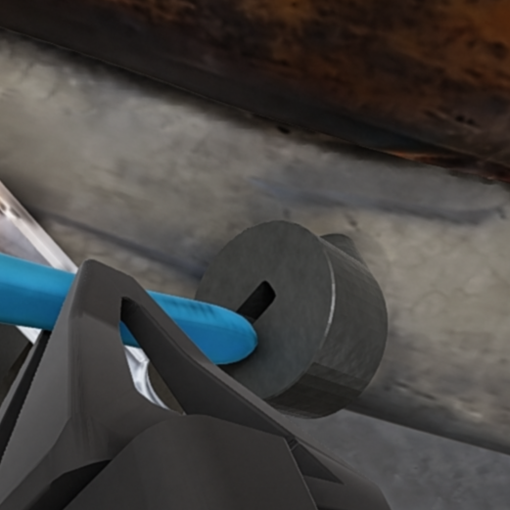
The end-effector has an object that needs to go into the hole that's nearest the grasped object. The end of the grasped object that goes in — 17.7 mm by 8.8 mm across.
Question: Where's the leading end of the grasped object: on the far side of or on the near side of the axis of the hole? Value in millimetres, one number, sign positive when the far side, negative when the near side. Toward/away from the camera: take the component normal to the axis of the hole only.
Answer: -4.2
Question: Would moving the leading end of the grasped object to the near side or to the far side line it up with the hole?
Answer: far side
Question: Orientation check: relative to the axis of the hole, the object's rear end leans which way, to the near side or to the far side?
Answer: near side
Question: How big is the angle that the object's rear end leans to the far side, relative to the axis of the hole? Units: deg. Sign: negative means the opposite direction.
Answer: -7
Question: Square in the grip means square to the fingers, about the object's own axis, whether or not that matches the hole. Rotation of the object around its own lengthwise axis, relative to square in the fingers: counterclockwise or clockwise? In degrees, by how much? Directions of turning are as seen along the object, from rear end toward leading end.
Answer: clockwise, 1 deg
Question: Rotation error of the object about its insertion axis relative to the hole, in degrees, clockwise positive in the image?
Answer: +4
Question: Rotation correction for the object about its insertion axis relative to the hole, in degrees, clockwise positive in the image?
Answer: -4
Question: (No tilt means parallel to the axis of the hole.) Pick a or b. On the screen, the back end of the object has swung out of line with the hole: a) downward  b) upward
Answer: a
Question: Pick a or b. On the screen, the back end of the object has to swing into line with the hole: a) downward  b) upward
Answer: b
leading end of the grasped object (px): x=247, y=343
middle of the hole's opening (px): x=254, y=306
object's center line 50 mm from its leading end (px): x=136, y=319
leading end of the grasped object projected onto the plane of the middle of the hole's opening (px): x=249, y=344
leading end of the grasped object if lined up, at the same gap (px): x=251, y=305
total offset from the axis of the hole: 12.9 mm
